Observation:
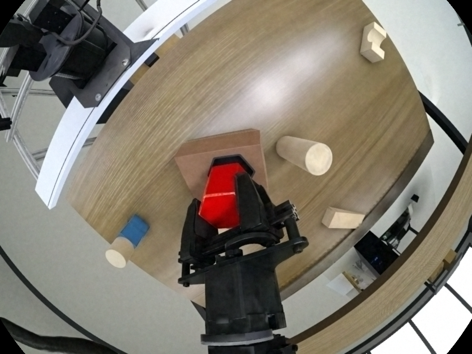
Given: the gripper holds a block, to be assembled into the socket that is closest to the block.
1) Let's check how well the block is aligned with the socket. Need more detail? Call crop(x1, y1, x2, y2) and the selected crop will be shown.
crop(170, 120, 300, 250)
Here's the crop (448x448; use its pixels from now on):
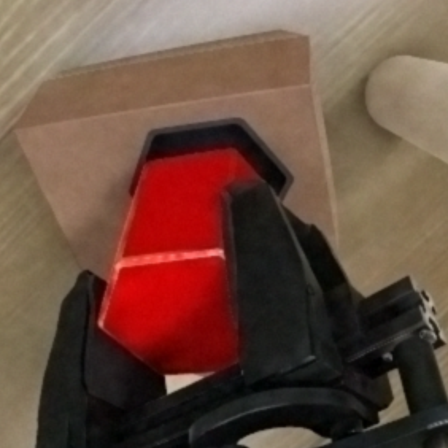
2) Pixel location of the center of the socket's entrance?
(209, 185)
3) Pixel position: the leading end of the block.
(204, 212)
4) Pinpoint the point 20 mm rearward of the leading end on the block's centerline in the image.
(196, 261)
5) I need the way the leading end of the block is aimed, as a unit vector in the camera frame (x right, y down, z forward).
[0.07, -0.57, 0.82]
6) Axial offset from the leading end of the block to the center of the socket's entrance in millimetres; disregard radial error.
14.2 mm
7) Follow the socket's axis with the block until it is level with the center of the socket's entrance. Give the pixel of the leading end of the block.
(210, 179)
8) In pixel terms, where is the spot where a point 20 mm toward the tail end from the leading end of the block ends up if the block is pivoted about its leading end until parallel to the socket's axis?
(194, 266)
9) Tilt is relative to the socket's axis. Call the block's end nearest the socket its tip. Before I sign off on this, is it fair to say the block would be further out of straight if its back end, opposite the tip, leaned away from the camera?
No
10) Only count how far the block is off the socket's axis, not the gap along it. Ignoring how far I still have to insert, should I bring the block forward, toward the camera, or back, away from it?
I should bring it back.
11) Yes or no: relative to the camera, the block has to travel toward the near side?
No
